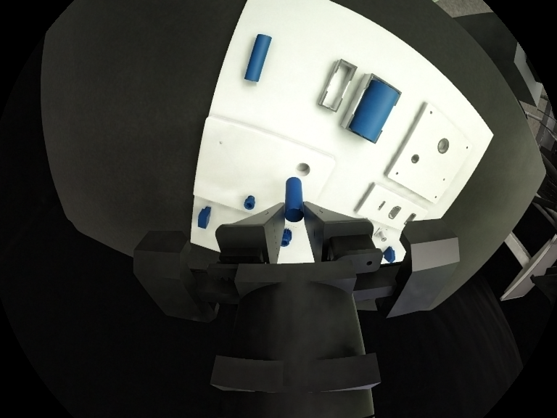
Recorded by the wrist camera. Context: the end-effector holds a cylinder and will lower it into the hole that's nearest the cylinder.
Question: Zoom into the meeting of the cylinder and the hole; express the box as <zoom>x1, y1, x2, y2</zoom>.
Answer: <zoom>230, 140, 330, 240</zoom>
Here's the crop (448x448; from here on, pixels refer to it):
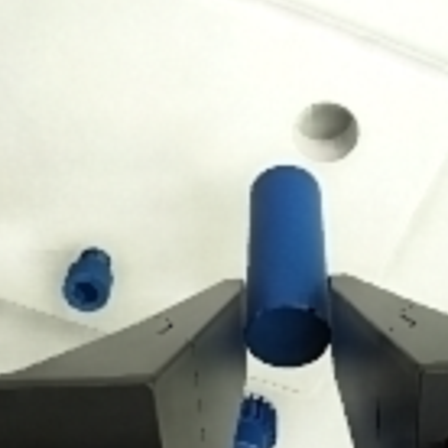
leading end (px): (285, 193)
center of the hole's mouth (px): (325, 133)
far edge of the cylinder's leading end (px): (288, 223)
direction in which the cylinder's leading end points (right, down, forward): [0.05, -0.64, 0.77]
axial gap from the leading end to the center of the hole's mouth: 26 mm
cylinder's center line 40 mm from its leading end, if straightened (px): (289, 294)

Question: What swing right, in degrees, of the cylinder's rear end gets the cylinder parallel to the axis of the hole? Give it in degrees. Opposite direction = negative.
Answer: 1

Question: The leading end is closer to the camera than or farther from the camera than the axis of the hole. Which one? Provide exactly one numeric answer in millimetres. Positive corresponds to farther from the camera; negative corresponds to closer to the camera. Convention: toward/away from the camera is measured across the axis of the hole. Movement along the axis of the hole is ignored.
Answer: 2

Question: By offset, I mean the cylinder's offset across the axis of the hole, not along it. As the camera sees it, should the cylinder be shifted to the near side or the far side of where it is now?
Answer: the near side

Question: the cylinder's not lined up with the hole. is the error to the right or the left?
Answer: to the left

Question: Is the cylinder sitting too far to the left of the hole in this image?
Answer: Yes

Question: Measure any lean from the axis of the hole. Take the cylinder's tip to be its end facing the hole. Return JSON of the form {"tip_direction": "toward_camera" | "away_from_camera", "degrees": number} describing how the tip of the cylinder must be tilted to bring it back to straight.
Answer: {"tip_direction": "away_from_camera", "degrees": 4}

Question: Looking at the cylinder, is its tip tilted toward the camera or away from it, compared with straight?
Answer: toward
